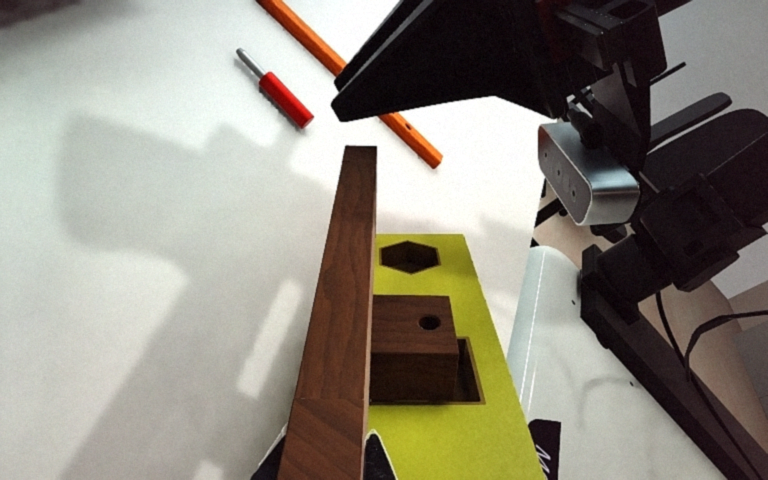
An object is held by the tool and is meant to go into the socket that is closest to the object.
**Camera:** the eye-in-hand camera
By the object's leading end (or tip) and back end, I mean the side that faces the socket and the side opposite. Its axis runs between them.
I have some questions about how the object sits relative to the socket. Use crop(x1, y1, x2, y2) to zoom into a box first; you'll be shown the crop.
crop(200, 160, 500, 460)
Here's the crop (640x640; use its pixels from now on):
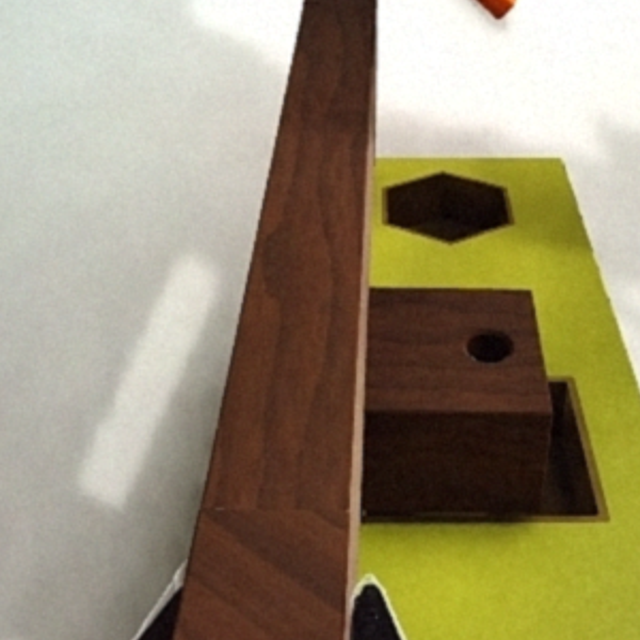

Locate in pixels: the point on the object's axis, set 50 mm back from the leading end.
(441, 170)

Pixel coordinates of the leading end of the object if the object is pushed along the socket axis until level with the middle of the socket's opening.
(428, 456)

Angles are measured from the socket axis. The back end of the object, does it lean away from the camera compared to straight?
No

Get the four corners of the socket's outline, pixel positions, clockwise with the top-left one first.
(365, 381), (566, 381), (599, 515), (363, 516)

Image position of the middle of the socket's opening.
(473, 443)

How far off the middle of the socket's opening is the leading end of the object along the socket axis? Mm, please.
3.0 mm

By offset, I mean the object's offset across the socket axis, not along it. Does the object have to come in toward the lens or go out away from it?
out

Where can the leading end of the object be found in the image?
(429, 442)

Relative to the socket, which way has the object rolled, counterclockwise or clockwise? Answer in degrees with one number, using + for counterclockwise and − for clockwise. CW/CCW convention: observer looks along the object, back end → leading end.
-1

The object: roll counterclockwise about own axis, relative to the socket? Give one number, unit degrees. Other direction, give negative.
-1

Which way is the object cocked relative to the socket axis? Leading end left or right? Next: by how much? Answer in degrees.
Left, 1°
